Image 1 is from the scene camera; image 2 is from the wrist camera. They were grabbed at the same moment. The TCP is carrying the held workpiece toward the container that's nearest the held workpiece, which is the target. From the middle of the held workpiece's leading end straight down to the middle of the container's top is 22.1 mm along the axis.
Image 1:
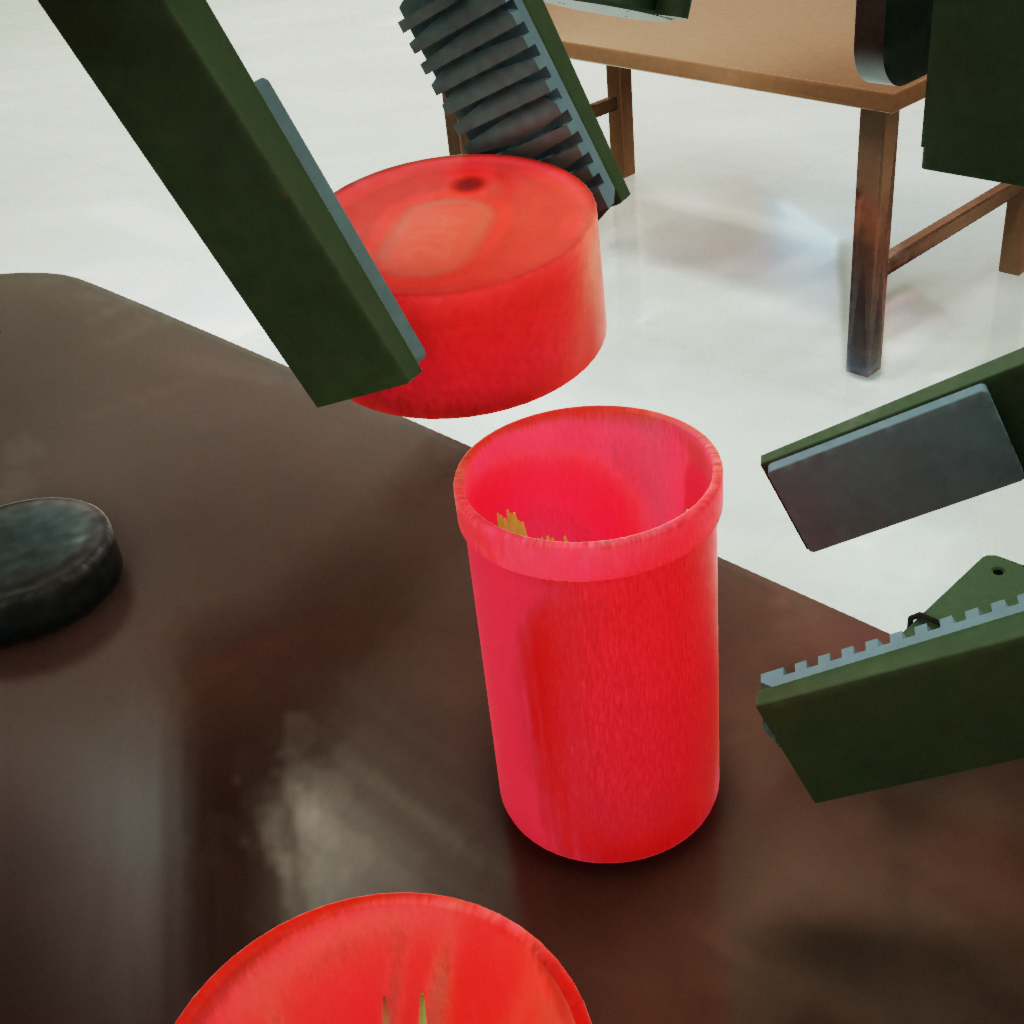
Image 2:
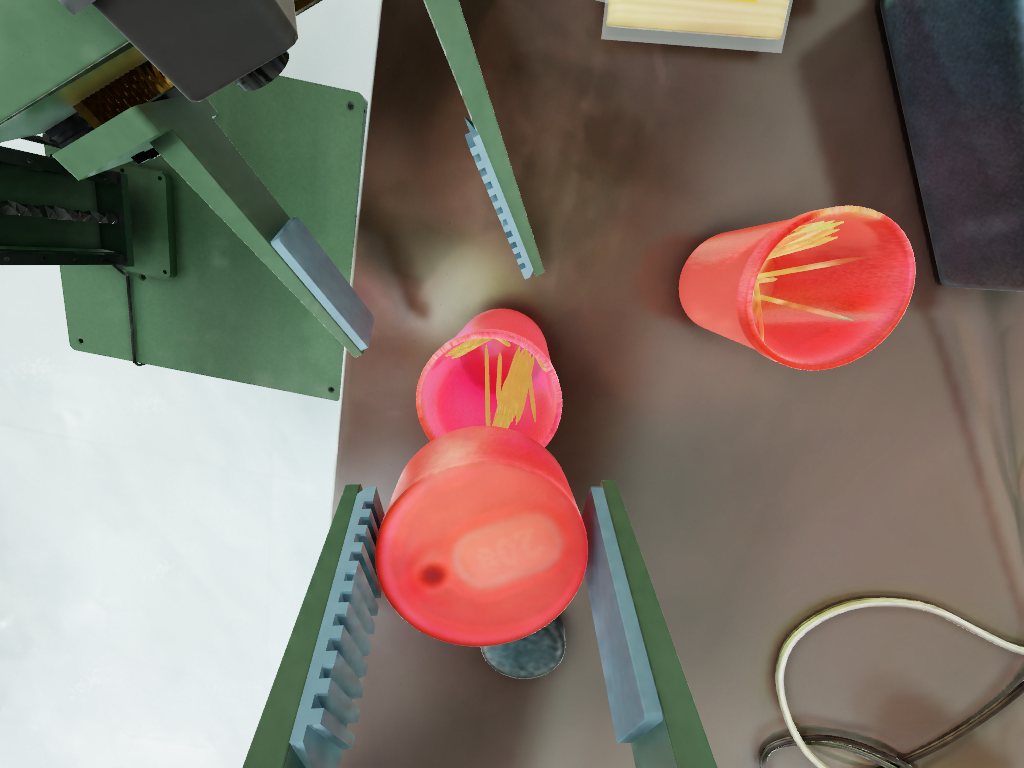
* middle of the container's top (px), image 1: (586, 469)
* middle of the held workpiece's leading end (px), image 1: (462, 333)
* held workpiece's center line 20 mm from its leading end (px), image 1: (447, 231)
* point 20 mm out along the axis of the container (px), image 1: (579, 368)
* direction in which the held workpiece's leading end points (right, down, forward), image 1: [0.10, 0.76, 0.64]
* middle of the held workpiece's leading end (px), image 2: (483, 509)
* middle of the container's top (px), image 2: (488, 405)
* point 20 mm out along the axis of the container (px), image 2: (482, 429)
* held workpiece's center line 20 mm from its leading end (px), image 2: (483, 553)
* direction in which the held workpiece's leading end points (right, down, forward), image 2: [-0.07, -0.23, 0.97]
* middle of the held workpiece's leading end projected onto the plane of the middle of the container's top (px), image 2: (490, 471)
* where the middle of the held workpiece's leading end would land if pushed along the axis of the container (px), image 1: (476, 440)
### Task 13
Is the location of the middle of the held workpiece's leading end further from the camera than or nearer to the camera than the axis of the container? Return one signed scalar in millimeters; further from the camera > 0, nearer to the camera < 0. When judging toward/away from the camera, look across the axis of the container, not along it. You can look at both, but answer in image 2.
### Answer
23.6
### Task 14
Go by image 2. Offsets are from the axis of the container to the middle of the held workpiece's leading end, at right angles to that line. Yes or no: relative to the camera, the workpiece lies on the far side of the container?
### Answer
Yes
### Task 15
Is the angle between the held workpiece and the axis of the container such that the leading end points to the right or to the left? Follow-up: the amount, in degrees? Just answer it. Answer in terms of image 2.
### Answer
left, 5°
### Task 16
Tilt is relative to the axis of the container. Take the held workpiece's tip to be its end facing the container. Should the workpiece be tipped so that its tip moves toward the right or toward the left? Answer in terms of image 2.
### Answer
Its tip should move toward the right.
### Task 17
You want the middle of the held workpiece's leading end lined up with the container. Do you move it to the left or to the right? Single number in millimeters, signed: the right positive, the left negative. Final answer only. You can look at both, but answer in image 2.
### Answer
-4.9
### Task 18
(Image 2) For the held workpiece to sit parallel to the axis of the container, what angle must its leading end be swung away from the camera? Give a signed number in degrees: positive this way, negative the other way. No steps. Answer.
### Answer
-4
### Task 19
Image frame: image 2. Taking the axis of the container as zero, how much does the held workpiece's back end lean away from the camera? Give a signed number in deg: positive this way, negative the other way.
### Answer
-4
